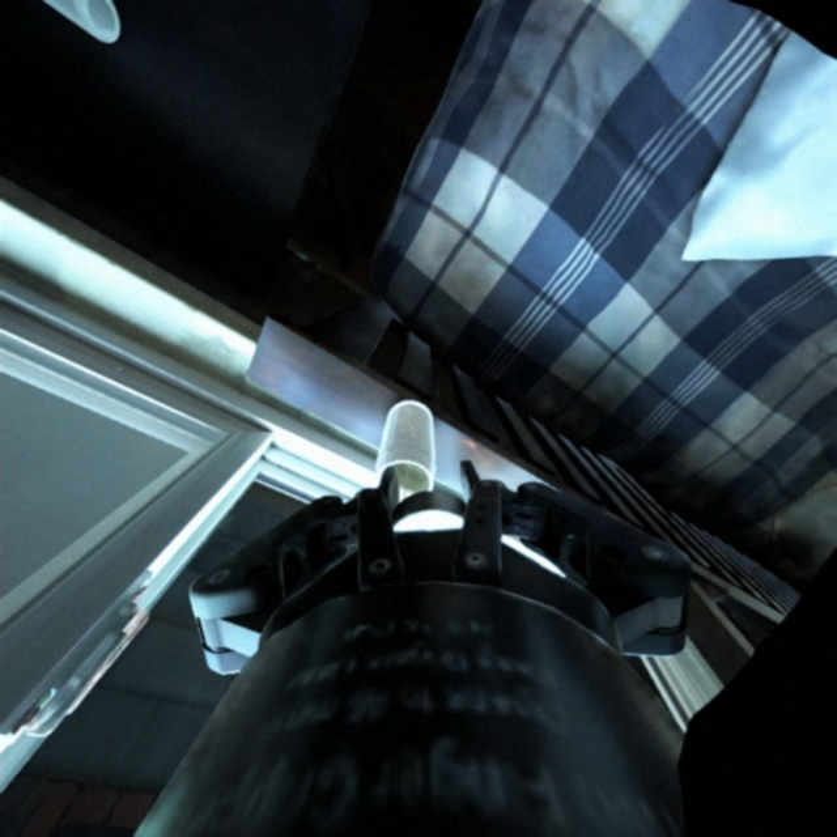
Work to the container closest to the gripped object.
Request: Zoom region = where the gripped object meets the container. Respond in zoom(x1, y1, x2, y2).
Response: zoom(350, 430, 530, 610)
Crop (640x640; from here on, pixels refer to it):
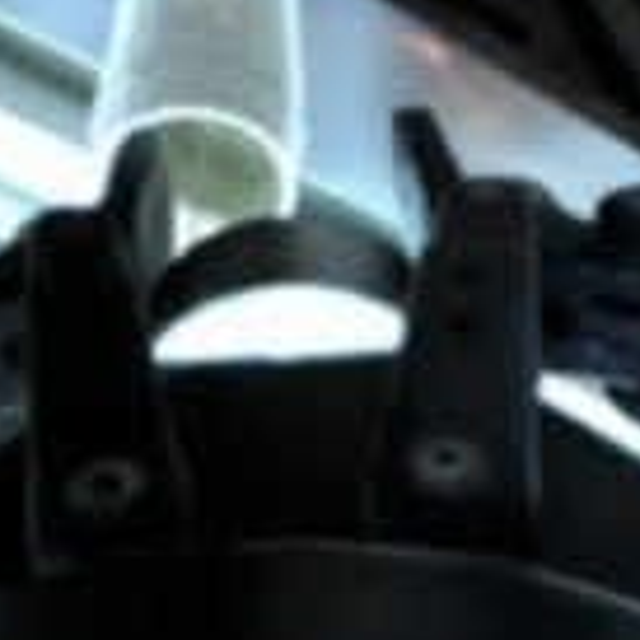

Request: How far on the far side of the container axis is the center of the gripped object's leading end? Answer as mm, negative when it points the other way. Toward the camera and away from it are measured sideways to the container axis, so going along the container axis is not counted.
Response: -5

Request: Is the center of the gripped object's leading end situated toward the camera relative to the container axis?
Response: Yes

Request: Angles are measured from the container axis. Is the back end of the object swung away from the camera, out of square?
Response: No
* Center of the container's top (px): [193, 188]
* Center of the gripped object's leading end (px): [289, 326]
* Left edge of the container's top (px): [89, 186]
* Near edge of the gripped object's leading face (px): [297, 213]
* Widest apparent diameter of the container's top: 206 px
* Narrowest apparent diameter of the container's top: 154 px
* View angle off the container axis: 43°
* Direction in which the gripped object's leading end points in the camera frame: [0.01, -0.44, 0.90]
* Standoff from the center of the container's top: 35 mm
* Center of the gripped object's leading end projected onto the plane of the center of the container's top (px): [284, 169]
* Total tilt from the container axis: 3°
